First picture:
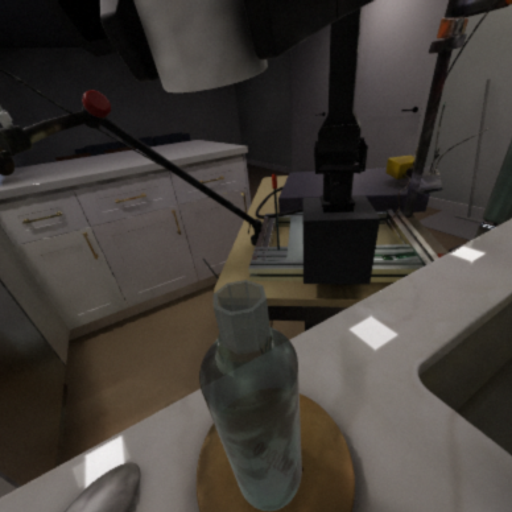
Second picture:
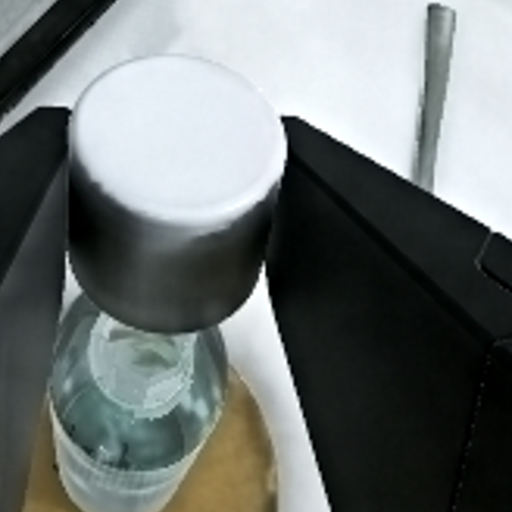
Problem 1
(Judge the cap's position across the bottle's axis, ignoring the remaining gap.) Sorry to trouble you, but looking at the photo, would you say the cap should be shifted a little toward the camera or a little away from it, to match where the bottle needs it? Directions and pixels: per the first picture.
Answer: toward

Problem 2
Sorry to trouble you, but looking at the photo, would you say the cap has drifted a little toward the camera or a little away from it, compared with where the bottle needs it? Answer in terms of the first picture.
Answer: away

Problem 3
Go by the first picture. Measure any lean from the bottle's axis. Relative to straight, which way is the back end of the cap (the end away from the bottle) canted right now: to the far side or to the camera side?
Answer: Camera side

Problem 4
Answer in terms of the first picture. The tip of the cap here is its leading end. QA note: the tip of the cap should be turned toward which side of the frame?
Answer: Left

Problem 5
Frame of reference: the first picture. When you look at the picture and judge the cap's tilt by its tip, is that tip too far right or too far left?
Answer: The tip is too far right.

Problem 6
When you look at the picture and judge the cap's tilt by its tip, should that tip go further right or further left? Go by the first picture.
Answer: The tip should go further left.

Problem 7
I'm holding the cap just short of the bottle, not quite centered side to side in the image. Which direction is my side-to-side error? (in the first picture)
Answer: Rightward.
